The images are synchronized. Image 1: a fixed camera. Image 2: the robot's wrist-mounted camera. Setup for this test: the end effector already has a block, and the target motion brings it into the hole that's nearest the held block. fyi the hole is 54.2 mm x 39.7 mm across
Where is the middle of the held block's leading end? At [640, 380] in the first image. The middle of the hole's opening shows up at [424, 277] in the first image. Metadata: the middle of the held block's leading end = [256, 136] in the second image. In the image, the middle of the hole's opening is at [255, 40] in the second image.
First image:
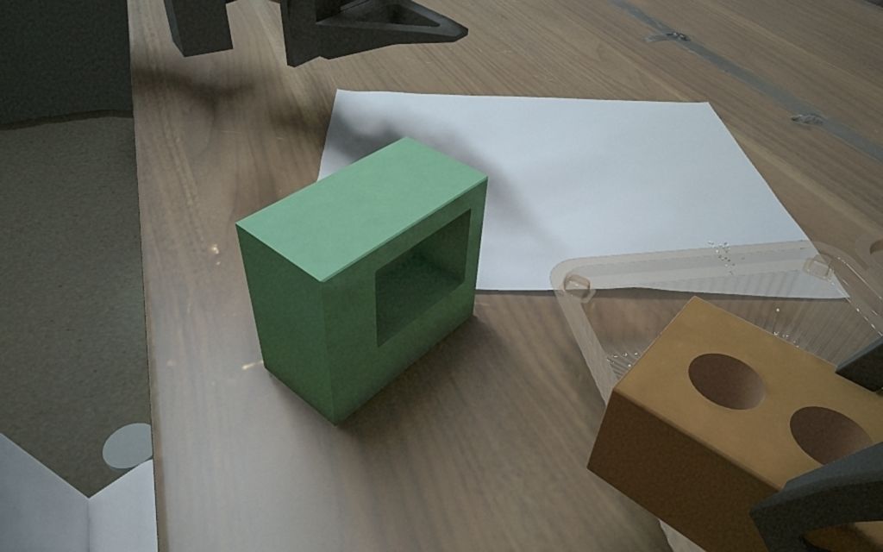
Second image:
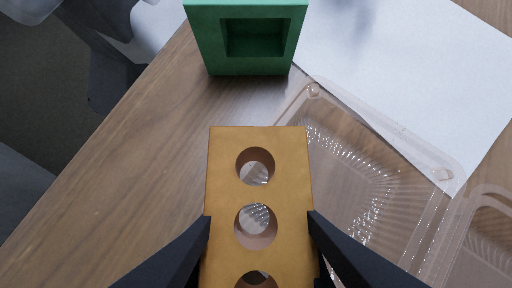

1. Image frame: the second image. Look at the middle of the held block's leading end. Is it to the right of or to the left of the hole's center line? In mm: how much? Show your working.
Leading end at [256, 136], hole at [255, 40]
Gap along the axis ≈ 91.1 mm
Pushed straight in, it lands at [254, 26]
Its miss has a component of 0.2 px to the left
Scale that way ≈ 1.22 px/mm
Offset = 0.2 / 1.22 = 0.2 mm
Final answer: 0.2 mm left
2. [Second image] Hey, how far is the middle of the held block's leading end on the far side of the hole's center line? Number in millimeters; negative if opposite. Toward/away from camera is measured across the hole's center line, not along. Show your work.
The second image: leading end at [256, 136], hole at [255, 40]
The first image: leading end at [640, 380], hole at [424, 277]
Let g be the gap along the axis, d the offset away from the second image's camera, and s the offset to the right in the second image
s ≈ -0.2 mm
In the second image it looks 54.3 mm out along the axis: 0.7 g + 0.72 d = 54.3
In the first image it looks -7.9 mm across the axis (down is positive): 0.64 d - 0.77 s = -7.9
Solving: g = 90.5 mm, d = -12.6 mm
Final answer: -12.6
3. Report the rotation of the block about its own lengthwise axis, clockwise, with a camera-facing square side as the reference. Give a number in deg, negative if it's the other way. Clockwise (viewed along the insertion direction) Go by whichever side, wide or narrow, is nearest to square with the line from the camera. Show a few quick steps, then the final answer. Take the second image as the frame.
Across its leading end, its midline runs from [215, 136] to [297, 136]
Square to the camera, that would run from [215, 137] to [298, 136]
So it's rolled about 2° clockwise
Final answer: +2
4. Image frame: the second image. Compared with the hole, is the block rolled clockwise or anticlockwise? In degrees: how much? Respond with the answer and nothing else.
1° clockwise
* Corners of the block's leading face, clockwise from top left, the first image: [694, 294], [661, 374], [584, 469], [611, 387]
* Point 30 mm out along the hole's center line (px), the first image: [484, 314]
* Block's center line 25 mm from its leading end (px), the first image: [716, 424]
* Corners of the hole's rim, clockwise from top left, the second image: [219, 18], [291, 18], [283, 57], [226, 57]
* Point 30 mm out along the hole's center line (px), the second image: [255, 69]
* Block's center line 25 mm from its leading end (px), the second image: [257, 175]
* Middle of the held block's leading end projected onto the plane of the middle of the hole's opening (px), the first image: [424, 253]
